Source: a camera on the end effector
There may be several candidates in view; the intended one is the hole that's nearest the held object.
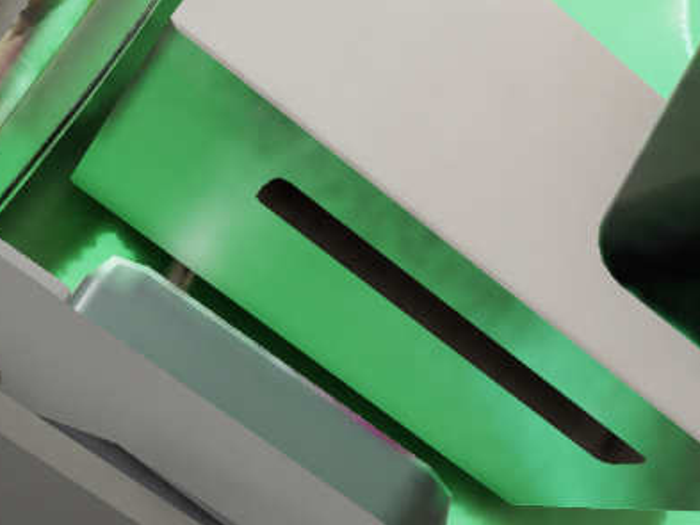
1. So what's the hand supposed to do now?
Shift the held object 21.4 mm to the right and 9.5 mm nearer to the camera. Then push it straight in.
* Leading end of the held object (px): (289, 372)
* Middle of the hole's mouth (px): (454, 331)
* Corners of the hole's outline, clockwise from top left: (250, 195), (279, 173), (653, 463), (603, 464)
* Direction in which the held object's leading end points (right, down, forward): [0.50, -0.81, 0.30]
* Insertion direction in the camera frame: [0.52, -0.81, 0.27]
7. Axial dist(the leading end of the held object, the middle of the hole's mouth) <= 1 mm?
No
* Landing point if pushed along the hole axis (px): (340, 289)
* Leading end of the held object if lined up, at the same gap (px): (403, 420)
